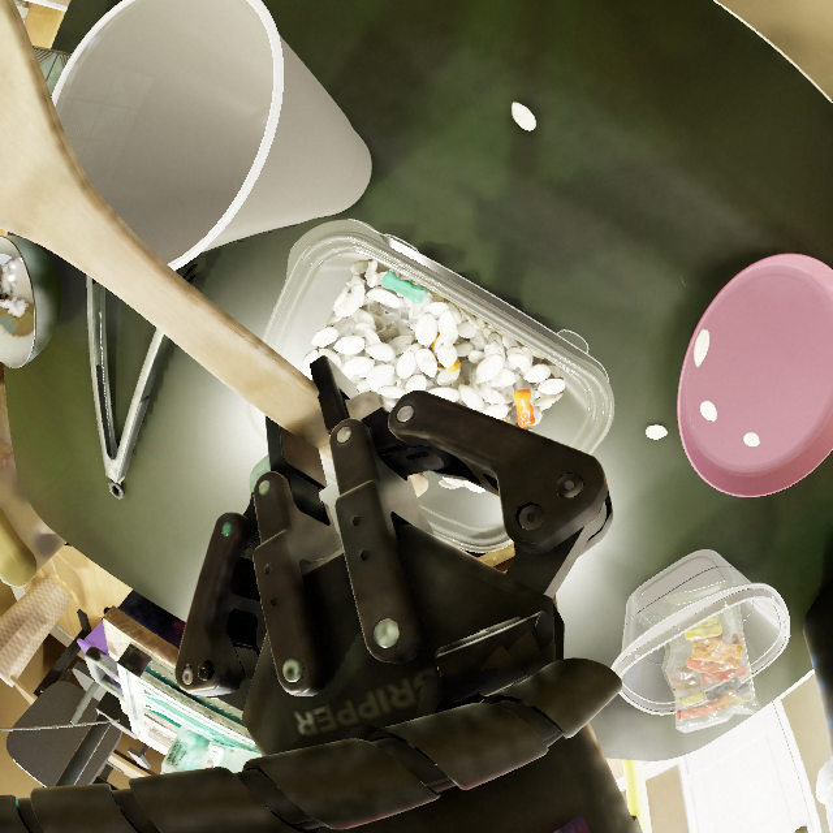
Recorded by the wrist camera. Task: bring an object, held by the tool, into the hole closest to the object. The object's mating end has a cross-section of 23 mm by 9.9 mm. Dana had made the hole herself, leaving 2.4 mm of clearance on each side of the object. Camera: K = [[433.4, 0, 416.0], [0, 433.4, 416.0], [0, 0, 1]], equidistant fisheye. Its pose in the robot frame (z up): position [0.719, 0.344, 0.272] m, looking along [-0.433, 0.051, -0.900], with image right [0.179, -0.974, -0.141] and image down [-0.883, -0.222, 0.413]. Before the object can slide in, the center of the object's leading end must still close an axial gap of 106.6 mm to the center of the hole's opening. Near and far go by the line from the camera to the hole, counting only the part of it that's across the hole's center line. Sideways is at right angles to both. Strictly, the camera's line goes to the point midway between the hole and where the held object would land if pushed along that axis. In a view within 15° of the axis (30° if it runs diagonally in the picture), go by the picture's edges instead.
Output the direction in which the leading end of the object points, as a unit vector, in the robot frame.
[-0.65, -0.37, -0.66]
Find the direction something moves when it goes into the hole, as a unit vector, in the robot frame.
[-0.68, -0.64, -0.36]
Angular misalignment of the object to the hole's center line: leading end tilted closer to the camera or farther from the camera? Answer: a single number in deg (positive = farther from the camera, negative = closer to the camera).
23
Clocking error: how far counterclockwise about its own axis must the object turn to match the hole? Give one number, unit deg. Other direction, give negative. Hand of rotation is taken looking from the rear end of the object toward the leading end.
-12
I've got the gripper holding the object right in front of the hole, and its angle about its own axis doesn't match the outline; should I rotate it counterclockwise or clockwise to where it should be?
Rotate it 12° clockwise.
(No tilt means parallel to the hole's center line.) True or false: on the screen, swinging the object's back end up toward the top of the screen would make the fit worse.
False
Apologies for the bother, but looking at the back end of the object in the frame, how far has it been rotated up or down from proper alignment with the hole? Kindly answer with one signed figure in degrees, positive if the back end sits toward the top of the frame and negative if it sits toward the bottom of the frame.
-3°
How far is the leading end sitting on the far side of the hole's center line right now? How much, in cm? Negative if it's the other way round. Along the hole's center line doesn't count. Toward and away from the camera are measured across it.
0.47
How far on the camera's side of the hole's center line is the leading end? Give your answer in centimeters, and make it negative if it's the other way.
-0.47
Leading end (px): [414, 491]
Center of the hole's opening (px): [499, 563]
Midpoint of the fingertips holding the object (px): [308, 390]
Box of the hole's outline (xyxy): [480, 547, 519, 580]
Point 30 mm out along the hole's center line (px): [481, 548]
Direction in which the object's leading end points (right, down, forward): [0.34, 0.38, 0.86]
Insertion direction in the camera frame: [0.55, 0.59, 0.59]
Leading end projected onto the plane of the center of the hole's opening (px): [495, 560]
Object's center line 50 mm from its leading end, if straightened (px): [357, 440]
